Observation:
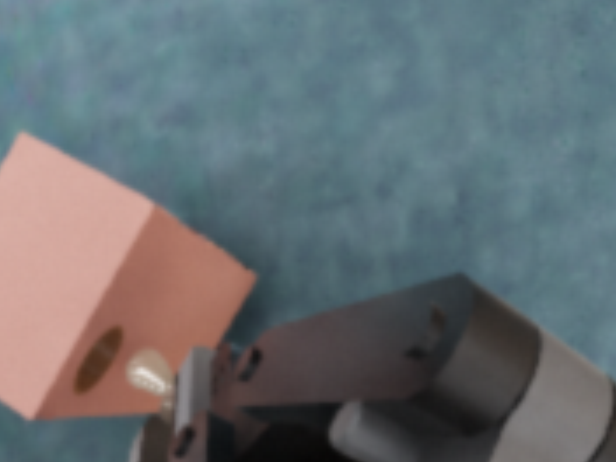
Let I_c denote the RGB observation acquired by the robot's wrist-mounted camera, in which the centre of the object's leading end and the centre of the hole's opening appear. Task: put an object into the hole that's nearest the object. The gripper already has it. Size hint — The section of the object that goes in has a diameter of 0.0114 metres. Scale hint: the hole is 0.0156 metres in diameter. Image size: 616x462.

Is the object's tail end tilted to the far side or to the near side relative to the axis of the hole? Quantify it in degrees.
Near side, 4.2°

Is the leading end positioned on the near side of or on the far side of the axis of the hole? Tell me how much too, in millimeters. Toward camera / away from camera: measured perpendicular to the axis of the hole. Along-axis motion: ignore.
Hard to tell from this view: somewhere between 4.0 mm to the near side and 6.0 mm to the far side. I'd look again from closer, or from another side.

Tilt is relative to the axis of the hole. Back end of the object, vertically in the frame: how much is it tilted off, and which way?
6.0°, down
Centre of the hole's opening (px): (98, 360)
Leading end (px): (135, 360)
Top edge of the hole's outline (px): (119, 329)
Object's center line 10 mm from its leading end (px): (171, 389)
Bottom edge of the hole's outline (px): (78, 392)
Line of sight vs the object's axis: 68.8°
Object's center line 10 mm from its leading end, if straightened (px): (174, 385)
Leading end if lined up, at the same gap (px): (126, 378)
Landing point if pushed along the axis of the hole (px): (107, 342)
